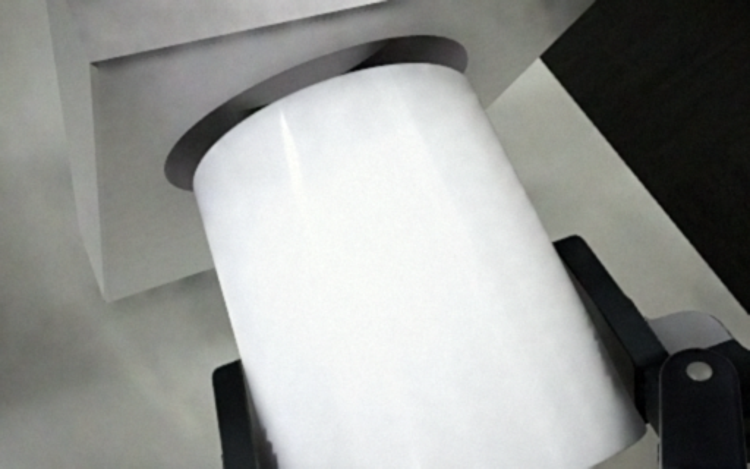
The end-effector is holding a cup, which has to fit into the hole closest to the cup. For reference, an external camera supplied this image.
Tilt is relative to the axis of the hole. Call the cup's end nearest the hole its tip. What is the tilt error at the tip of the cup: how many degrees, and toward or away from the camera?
5° away from the camera
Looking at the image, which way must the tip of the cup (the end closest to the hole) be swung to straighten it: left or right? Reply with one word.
left
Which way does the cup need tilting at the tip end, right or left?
Left
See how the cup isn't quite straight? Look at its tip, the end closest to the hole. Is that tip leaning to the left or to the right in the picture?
Right
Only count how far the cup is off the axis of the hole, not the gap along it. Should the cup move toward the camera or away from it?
toward
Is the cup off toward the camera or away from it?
away
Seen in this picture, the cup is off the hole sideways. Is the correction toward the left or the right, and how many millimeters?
Toward the left, 1.3 mm
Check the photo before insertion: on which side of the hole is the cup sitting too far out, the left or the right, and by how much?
The right, 1.3 mm
